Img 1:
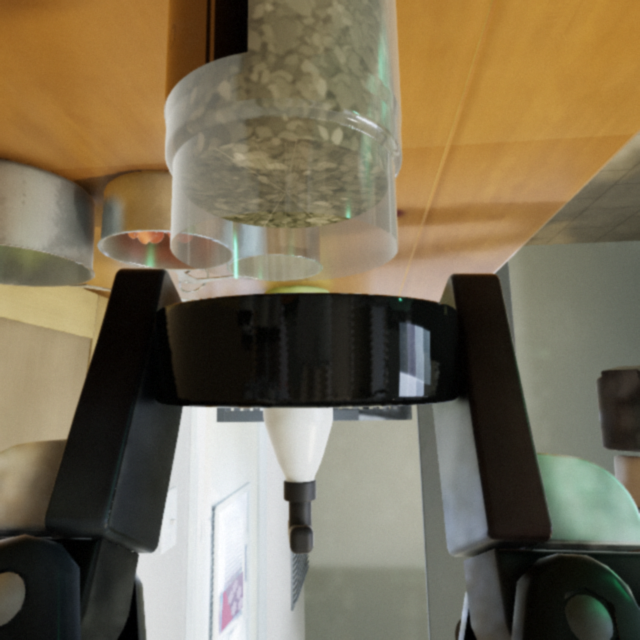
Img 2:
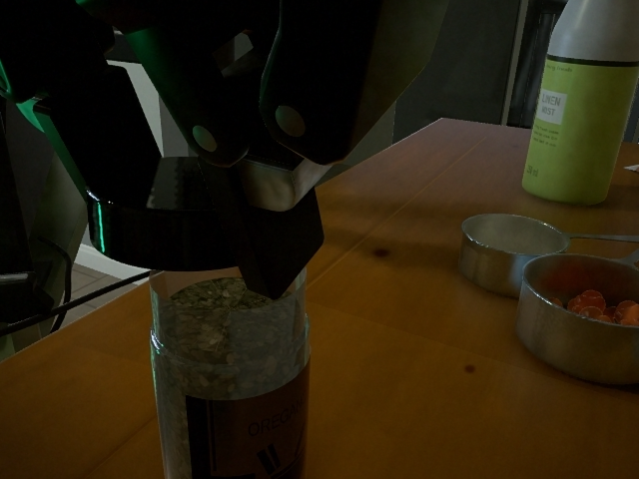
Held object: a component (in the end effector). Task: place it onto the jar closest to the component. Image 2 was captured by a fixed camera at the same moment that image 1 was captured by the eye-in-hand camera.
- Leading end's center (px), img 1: x=307, y=316
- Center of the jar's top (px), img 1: x=285, y=192
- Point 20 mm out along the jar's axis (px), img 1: x=286, y=300
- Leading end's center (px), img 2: x=192, y=231
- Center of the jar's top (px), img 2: x=230, y=310
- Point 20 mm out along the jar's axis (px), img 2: x=228, y=241
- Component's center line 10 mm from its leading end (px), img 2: x=191, y=190
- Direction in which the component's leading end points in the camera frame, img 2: [-0.07, 0.92, 0.38]
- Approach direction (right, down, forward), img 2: [-0.03, 0.91, 0.41]
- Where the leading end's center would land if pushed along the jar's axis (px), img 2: x=198, y=318
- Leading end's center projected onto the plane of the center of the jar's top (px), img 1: x=305, y=171

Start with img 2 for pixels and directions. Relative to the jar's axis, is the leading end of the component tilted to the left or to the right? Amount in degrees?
Left, 2°

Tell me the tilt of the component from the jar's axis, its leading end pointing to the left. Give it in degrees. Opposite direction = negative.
+2

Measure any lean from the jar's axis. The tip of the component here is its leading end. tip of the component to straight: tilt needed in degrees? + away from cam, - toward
+2°

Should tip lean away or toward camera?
away

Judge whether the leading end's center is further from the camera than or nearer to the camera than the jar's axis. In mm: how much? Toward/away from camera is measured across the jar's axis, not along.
Nearer, 2.9 mm

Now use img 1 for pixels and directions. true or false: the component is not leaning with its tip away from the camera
true

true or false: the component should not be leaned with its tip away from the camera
false
